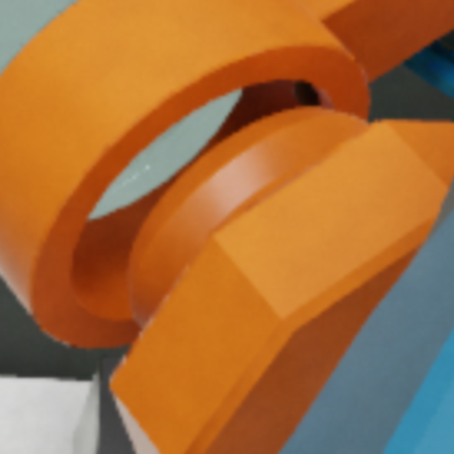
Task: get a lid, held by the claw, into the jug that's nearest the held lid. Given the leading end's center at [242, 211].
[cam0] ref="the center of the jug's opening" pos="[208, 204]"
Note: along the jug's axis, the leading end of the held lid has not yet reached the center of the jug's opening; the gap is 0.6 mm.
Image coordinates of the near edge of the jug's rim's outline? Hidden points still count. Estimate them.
[152, 140]

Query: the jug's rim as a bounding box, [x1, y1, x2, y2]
[70, 79, 337, 320]

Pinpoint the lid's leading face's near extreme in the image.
[196, 155]

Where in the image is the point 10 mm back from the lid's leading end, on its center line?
[302, 281]

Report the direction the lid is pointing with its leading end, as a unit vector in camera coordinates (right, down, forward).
[-0.59, -0.69, 0.43]

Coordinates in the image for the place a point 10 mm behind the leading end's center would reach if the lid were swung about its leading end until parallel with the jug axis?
[302, 280]

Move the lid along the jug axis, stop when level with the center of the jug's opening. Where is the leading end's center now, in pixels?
[239, 207]

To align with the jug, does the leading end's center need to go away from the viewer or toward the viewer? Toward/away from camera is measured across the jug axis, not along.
Toward

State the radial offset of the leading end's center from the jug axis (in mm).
5
